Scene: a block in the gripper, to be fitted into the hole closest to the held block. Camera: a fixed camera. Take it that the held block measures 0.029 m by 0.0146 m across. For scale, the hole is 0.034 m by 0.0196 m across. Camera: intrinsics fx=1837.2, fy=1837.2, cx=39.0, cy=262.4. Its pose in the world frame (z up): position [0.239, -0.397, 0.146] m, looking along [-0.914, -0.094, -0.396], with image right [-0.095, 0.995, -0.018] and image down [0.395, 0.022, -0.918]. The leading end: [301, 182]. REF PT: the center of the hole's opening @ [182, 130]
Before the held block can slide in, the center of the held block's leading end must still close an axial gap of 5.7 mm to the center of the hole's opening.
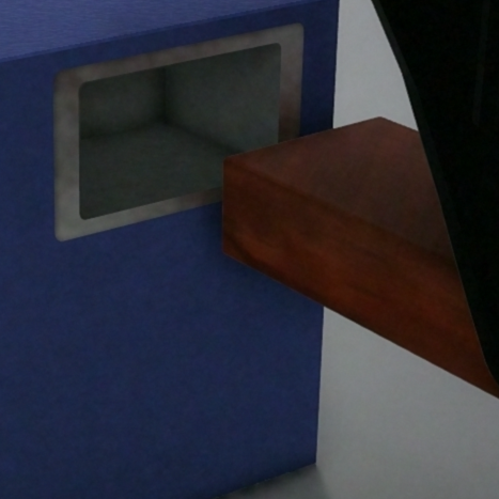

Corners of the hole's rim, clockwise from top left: [78, 83], [281, 41], [276, 172], [79, 221]
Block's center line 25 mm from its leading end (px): [423, 238]
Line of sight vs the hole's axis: 40.2 degrees
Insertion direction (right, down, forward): [-0.53, -0.33, 0.78]
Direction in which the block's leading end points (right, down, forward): [-0.53, -0.33, 0.78]
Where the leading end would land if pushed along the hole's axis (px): [276, 171]
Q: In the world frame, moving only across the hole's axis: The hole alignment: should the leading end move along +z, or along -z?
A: +z
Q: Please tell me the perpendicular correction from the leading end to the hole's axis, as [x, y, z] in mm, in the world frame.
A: [10.2, -13.4, 9.6]
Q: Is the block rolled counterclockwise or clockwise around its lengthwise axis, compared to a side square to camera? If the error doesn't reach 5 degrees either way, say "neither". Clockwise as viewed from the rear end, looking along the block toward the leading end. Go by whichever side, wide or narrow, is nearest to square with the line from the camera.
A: Counterclockwise
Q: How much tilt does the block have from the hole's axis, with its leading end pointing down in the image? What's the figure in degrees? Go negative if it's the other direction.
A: 0.1
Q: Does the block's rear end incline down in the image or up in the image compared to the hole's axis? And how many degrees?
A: Up, 0.1 degrees
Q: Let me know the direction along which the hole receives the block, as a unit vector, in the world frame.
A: [-0.80, -0.60, 0.00]
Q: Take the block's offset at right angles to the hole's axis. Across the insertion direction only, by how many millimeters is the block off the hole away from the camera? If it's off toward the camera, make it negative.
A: +19 mm
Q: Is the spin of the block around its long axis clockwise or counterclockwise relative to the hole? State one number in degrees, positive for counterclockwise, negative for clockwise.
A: 1.2
